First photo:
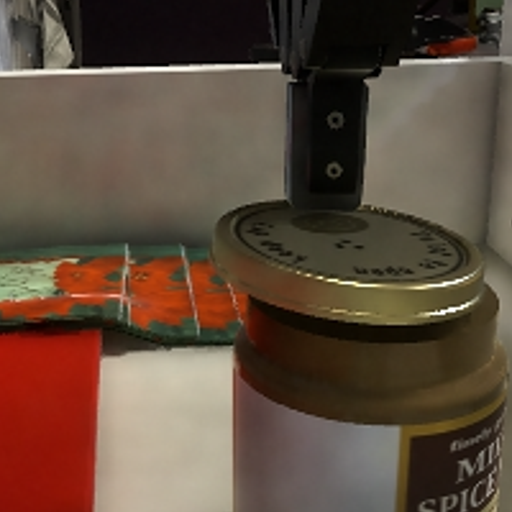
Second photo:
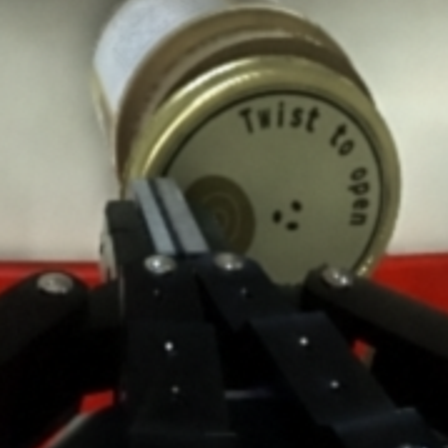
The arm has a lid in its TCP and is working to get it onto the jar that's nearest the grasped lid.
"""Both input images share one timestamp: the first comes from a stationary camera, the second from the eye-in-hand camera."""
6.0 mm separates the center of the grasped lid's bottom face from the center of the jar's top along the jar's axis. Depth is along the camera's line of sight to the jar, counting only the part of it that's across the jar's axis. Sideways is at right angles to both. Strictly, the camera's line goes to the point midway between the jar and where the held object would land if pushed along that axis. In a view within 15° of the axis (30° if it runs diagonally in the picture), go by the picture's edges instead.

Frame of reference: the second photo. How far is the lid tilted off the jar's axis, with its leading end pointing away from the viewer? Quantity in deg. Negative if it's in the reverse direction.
4
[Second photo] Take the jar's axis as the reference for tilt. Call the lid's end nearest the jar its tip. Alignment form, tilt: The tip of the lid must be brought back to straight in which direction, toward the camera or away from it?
The tip must be brought back 4° toward the camera.
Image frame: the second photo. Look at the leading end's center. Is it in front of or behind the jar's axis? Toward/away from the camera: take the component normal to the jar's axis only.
Behind
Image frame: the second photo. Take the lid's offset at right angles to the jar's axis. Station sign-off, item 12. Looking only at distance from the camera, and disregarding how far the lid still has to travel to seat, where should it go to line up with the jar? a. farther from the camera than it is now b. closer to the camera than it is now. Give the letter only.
b
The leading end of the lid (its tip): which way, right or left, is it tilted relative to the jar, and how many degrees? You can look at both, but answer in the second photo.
Left, 4°
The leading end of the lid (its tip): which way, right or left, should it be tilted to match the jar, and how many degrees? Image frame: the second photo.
Right, 4°
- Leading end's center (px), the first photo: [343, 269]
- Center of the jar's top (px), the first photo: [369, 291]
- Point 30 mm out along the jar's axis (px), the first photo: [374, 184]
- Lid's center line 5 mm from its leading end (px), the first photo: [345, 251]
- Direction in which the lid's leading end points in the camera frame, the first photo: [-0.07, 0.95, 0.29]
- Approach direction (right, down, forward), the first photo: [0.02, 0.96, 0.29]
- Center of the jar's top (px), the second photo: [265, 165]
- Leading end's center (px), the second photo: [262, 201]
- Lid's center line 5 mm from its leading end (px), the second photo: [268, 208]
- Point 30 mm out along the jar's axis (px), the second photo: [307, 220]
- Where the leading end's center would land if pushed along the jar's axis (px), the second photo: [255, 190]
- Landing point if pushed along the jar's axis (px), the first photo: [342, 290]
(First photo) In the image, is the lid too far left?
Yes
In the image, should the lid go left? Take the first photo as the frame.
No
